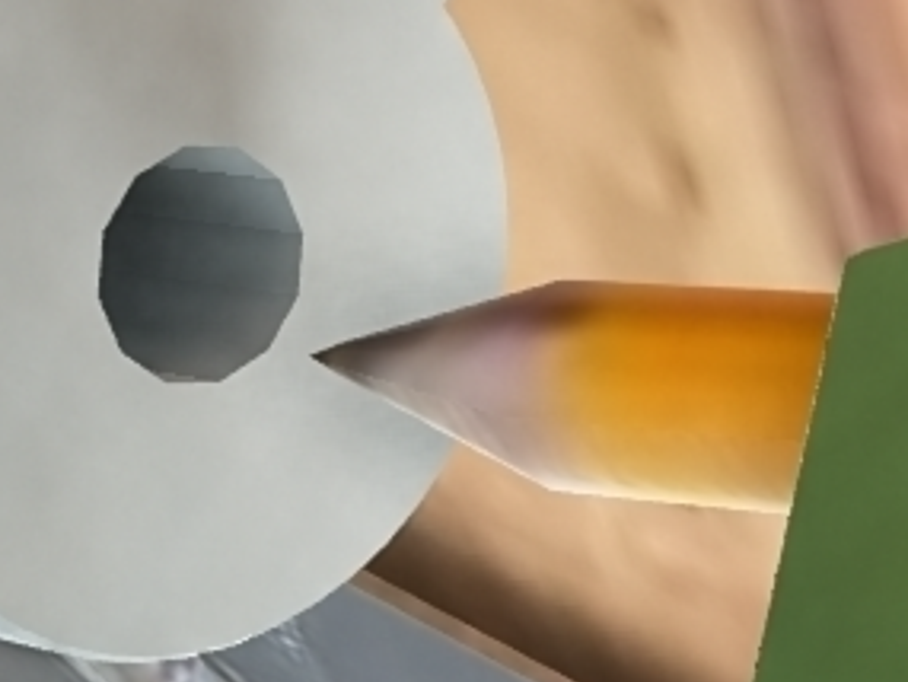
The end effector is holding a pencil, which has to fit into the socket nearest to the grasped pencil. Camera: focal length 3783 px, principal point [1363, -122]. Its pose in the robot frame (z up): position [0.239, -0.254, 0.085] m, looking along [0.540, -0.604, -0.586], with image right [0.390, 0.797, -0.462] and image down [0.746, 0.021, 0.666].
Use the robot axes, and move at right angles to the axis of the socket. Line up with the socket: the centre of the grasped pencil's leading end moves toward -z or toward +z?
-z
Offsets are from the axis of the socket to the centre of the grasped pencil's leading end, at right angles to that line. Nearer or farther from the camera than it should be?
farther
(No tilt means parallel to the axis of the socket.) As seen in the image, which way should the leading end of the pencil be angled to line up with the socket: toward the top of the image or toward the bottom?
top
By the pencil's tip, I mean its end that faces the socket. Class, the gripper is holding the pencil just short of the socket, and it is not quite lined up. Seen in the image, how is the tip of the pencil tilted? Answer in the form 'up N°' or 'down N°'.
down 3°
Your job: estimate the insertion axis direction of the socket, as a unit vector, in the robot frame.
[0.00, -1.00, 0.00]
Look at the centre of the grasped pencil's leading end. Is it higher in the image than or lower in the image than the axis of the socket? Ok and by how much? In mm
2.7 mm lower
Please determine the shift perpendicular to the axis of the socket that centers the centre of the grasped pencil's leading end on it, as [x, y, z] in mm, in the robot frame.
[-3.2, 0.0, -1.0]
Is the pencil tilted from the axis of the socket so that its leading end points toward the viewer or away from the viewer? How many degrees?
2 deg toward
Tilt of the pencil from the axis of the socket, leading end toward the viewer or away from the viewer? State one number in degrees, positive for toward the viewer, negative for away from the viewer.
2
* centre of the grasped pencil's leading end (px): [309, 356]
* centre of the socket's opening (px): [203, 264]
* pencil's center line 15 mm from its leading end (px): [609, 378]
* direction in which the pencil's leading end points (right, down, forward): [-0.82, 0.02, 0.57]
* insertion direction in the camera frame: [-0.80, -0.02, 0.60]
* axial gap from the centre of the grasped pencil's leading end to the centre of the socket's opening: 4.3 mm
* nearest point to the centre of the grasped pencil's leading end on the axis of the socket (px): [277, 274]
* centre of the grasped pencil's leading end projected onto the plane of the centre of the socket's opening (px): [234, 344]
